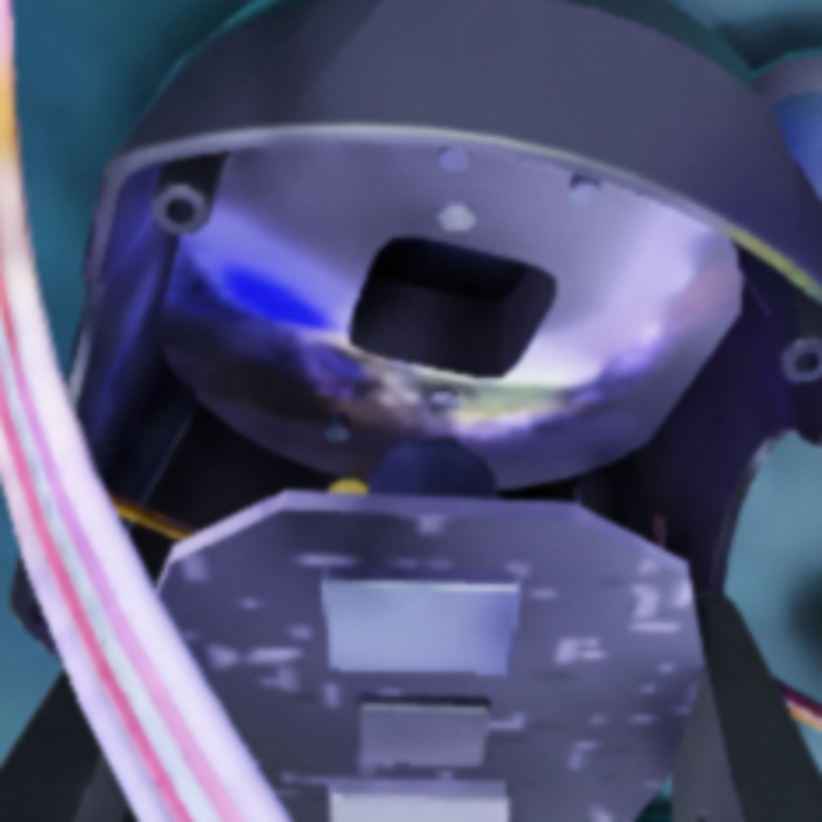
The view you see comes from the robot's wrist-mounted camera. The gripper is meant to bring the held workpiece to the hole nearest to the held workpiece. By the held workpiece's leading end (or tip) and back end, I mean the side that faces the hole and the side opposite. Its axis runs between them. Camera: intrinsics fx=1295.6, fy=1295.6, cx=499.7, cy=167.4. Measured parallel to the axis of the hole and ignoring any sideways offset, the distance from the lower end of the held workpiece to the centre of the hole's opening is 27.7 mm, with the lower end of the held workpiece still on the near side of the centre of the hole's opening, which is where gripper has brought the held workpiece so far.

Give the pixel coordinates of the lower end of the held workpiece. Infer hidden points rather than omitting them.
x=433, y=471
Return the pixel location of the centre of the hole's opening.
x=450, y=311
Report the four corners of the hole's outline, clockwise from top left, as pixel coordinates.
x=385, y=227, x=570, y=272, x=507, y=385, x=337, y=348
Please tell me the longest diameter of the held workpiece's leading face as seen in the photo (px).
127 px
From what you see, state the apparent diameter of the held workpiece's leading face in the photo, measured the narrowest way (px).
73 px
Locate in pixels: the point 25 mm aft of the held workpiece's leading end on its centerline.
x=422, y=740
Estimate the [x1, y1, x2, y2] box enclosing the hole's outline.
[337, 227, 570, 385]
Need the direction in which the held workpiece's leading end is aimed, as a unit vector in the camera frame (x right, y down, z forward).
[0.00, -0.68, 0.74]
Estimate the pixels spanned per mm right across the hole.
8.8
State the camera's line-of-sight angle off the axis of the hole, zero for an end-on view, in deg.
49°
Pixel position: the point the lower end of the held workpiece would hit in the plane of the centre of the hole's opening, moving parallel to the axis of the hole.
x=445, y=256
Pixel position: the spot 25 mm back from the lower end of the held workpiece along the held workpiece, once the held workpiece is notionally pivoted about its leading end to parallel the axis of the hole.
x=418, y=738
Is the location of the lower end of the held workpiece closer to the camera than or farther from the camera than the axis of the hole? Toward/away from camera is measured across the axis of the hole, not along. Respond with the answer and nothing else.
Closer
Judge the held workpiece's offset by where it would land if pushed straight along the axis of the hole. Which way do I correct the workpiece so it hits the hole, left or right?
right
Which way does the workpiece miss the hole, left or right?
left
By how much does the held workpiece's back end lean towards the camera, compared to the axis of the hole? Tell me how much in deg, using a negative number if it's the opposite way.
0
